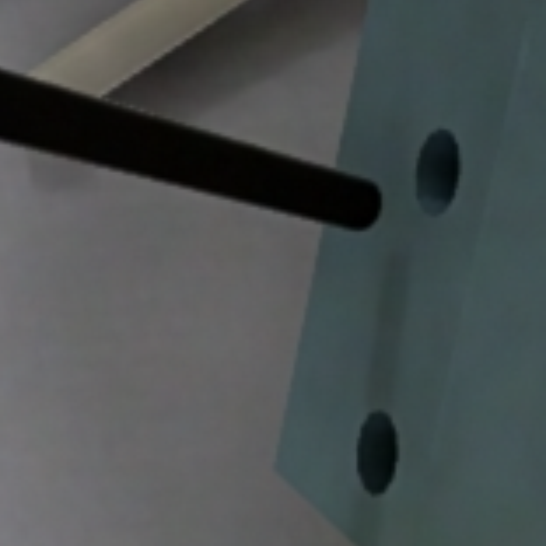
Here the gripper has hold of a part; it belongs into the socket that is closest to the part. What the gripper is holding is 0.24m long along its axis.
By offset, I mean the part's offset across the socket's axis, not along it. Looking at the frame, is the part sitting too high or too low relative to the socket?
Too low

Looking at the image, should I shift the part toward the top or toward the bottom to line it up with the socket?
Shift it toward the top of the image.

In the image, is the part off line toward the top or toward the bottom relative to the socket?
Toward the bottom

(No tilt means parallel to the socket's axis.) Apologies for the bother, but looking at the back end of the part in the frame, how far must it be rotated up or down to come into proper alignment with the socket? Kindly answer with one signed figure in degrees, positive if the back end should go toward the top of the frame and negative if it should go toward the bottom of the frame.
-7°

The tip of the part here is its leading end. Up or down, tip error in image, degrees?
Down 7°

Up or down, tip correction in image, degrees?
Up 7°

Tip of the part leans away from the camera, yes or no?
Yes

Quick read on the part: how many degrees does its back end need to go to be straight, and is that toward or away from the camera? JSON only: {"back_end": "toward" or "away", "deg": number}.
{"back_end": "away", "deg": 9}

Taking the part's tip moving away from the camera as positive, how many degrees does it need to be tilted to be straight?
-9°

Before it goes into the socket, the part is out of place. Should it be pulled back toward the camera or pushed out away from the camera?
Pulled back
